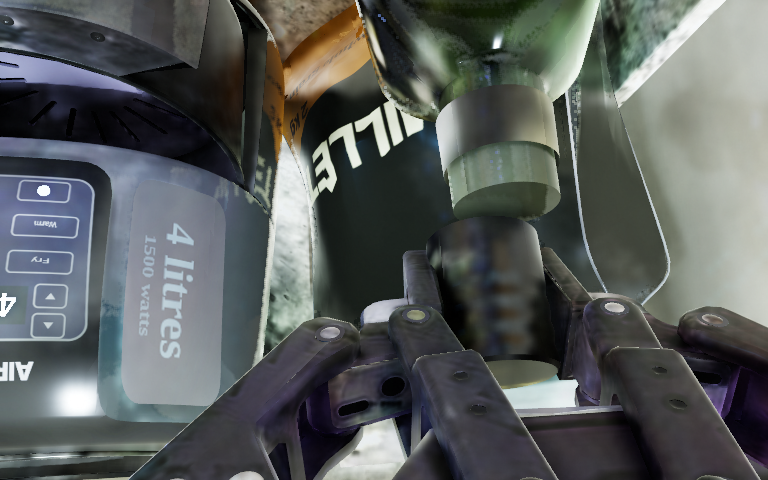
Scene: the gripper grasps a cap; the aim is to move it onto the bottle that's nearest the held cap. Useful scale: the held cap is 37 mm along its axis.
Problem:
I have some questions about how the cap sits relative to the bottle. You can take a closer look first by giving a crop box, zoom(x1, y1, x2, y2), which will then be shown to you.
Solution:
zoom(310, 130, 590, 410)
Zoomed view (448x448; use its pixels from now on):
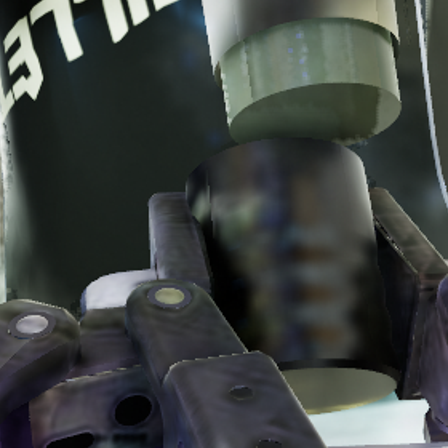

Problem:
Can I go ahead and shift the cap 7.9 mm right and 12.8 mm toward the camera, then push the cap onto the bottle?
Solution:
No. Tilt the cap's rear end 7 degrees away from the camera, pivoting on its leading end. Then make that move, and guide it straight on.
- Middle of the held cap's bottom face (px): (273, 182)
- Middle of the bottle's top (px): (314, 121)
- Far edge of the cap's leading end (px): (280, 218)
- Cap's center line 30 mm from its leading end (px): (295, 348)
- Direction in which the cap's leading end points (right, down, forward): [-0.04, -0.88, 0.47]
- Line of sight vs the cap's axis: 63 degrees
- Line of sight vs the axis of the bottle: 66 degrees
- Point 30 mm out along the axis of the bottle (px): (340, 302)
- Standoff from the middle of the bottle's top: 4.8 mm
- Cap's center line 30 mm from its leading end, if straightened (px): (294, 353)
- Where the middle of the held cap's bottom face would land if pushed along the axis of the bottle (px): (270, 156)
